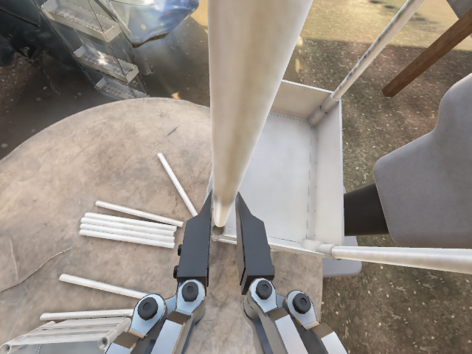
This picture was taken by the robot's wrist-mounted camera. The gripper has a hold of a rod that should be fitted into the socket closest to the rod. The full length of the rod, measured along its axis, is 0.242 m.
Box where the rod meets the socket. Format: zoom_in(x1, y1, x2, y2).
zoom_in(170, 150, 270, 250)
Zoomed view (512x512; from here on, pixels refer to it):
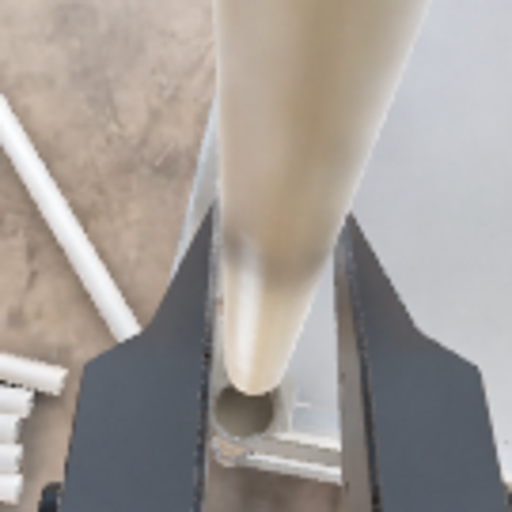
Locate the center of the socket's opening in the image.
(245, 406)
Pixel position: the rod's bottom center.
(255, 364)
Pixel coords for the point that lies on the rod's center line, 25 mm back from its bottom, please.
(258, 348)
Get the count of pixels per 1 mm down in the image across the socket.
4.3
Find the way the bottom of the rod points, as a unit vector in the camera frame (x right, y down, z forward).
[-0.10, 0.36, 0.93]
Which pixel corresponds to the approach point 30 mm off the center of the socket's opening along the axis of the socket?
(249, 397)
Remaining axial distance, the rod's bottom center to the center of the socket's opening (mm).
Unclear when looking along the axis: roughly 0 to 22 mm. A look from the side would settle it.
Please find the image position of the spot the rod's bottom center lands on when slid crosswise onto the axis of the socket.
(245, 406)
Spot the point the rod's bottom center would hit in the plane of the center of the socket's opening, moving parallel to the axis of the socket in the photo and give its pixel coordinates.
(255, 365)
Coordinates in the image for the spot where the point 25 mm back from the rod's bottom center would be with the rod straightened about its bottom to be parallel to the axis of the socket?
(260, 351)
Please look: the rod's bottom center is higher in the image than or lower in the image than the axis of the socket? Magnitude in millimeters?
10 mm higher
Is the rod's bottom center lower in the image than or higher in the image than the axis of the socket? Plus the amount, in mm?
10 mm higher
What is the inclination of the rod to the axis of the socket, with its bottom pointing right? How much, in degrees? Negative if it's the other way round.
1
